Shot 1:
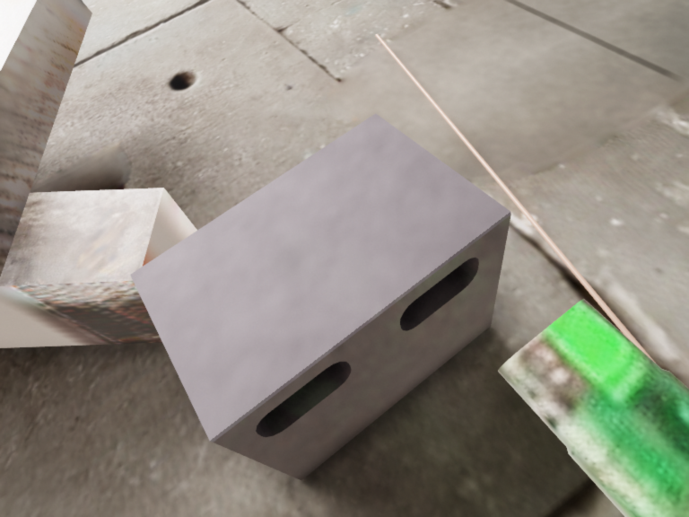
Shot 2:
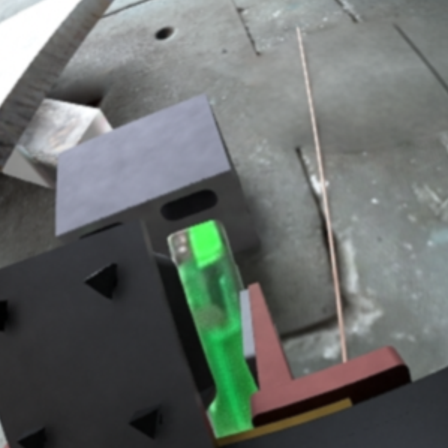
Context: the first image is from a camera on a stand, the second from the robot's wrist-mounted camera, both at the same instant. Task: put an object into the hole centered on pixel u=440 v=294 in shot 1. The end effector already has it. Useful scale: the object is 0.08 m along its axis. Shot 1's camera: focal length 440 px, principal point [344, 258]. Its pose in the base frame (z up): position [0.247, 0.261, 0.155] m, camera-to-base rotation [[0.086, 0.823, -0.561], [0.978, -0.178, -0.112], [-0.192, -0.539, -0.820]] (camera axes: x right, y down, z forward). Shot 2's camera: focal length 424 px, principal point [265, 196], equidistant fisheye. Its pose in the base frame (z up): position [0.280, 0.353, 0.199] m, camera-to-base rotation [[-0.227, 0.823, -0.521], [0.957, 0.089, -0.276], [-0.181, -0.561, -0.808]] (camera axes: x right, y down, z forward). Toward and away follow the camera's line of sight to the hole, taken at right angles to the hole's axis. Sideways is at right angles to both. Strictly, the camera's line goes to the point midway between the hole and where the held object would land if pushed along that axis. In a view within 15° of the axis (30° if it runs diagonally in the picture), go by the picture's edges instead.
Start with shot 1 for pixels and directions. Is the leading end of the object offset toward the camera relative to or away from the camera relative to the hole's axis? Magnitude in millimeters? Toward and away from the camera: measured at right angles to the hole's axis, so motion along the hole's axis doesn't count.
toward, 13 mm
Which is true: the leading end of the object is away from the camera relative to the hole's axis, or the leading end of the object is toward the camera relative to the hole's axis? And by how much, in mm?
toward, 13 mm
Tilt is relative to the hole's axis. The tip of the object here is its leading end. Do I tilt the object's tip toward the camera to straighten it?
No.
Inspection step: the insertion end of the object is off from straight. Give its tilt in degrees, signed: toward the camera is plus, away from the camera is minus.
6°
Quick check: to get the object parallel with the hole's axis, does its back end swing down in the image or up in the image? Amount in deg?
up, 4°
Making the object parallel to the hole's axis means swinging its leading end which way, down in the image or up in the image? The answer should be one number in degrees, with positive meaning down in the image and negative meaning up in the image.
+4
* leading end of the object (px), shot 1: [540, 335]
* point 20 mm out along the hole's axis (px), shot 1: [500, 352]
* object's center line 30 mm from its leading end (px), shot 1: [680, 474]
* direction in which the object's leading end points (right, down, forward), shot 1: [-0.58, -0.69, 0.43]
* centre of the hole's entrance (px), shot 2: [189, 205]
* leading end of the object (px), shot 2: [195, 232]
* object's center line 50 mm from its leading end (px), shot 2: [230, 361]
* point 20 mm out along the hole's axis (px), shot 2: [198, 242]
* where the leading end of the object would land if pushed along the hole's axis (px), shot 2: [183, 182]
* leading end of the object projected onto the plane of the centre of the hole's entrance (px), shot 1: [449, 254]
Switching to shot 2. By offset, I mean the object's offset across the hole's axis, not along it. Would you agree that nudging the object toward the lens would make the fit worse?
Yes
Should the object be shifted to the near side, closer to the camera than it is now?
No
